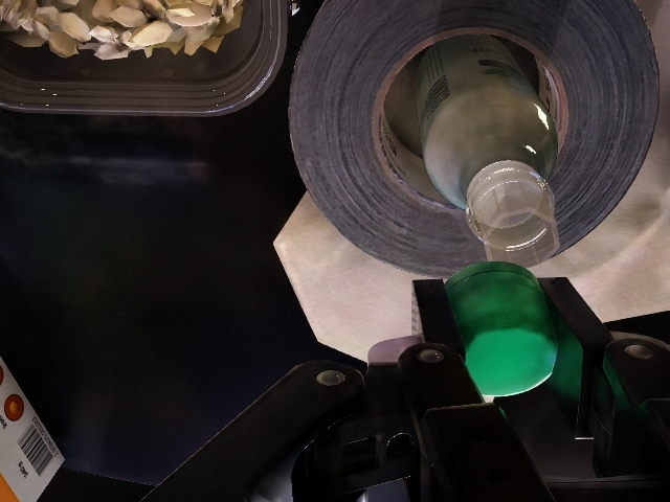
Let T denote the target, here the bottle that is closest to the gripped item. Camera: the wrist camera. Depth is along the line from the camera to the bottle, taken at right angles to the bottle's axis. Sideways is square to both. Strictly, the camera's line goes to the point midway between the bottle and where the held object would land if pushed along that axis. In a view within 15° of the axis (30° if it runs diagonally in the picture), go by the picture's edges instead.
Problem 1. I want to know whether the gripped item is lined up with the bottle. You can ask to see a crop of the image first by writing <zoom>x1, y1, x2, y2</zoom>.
<zoom>340, 210, 600, 470</zoom>
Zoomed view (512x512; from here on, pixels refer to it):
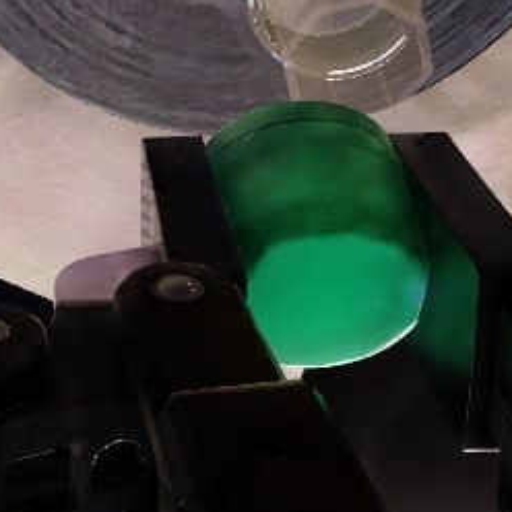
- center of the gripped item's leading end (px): (292, 174)
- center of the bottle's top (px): (356, 62)
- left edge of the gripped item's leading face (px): (194, 198)
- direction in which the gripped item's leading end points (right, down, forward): [0.02, -0.65, 0.76]
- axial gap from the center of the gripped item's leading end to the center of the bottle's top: 22 mm
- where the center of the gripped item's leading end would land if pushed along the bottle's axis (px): (272, 85)
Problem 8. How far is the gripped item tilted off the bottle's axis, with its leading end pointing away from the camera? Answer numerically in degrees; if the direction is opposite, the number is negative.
-11
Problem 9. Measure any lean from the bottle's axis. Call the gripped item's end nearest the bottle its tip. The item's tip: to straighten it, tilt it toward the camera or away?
Away, by 11°.
